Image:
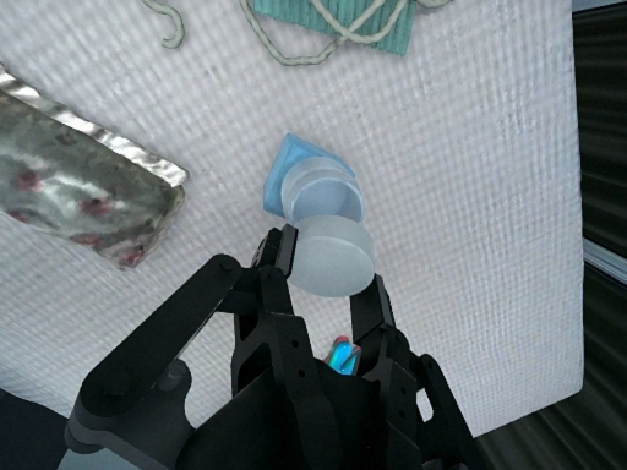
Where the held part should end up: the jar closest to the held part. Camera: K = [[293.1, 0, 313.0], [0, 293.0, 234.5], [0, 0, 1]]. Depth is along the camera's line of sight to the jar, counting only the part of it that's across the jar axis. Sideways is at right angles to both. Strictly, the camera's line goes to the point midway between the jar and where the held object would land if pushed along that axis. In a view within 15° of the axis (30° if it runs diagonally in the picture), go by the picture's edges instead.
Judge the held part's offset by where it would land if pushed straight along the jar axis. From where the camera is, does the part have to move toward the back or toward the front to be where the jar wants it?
front
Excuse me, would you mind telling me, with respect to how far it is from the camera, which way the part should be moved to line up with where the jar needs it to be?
Nearer the camera
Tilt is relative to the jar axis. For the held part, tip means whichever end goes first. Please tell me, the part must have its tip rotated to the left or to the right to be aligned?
To the left.
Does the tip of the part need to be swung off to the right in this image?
No.
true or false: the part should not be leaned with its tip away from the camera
false
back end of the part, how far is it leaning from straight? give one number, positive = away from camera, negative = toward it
+10.1°
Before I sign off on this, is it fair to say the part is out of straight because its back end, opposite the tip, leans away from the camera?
Yes
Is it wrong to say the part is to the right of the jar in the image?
Yes
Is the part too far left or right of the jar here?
left
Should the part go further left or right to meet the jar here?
right
